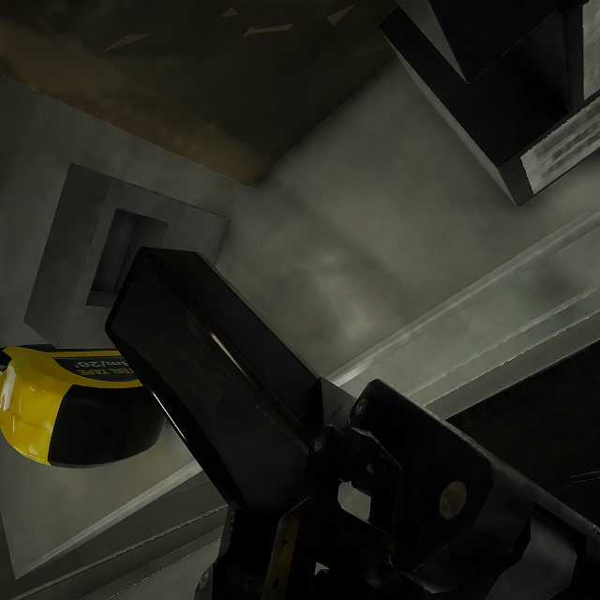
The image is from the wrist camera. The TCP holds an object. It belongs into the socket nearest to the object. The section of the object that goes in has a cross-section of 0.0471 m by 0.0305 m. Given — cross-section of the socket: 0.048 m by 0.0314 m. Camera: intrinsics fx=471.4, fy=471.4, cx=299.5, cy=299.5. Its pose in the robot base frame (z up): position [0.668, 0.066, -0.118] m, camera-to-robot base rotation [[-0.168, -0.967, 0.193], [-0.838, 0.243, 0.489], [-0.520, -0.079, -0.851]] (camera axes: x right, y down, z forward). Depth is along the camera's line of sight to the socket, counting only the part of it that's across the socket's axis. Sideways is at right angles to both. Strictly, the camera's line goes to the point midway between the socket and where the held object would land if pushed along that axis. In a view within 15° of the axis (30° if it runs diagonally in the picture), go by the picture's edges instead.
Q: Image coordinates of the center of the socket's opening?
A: [128, 262]
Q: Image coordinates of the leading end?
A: [150, 287]
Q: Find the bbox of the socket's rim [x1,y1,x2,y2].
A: [85, 207, 168, 309]
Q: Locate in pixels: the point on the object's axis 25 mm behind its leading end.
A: [179, 322]
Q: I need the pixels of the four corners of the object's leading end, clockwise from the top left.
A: [139, 243], [195, 249], [158, 323], [102, 326]
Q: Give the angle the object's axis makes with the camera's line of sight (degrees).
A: 50
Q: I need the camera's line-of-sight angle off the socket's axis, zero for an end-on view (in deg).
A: 40
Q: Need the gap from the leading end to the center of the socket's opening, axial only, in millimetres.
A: 22.9
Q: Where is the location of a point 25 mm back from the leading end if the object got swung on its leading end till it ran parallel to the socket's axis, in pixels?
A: [185, 308]
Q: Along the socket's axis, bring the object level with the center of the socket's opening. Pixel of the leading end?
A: [120, 270]
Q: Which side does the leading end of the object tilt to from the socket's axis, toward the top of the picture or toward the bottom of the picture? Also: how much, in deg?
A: 16° up
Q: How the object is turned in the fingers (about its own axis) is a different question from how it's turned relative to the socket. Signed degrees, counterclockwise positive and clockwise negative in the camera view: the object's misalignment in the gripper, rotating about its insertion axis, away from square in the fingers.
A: 8°
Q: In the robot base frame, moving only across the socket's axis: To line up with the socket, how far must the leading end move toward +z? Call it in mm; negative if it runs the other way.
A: -3.0
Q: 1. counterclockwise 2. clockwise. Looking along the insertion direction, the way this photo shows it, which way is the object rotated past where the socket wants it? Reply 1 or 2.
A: 1
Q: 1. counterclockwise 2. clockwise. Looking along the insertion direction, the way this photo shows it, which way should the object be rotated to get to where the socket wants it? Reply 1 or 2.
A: 2
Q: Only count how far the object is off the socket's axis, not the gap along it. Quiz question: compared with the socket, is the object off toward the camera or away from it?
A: Toward it
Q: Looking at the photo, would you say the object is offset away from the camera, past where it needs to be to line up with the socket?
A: No
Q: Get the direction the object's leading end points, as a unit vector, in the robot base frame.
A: [0.79, 0.61, 0.00]
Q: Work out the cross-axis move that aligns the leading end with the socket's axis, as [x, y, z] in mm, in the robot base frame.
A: [3.8, -2.7, -3.0]
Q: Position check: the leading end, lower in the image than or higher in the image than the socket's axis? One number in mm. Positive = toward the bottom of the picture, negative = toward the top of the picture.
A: 5.4
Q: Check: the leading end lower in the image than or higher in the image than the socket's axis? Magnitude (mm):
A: 5.4 mm lower
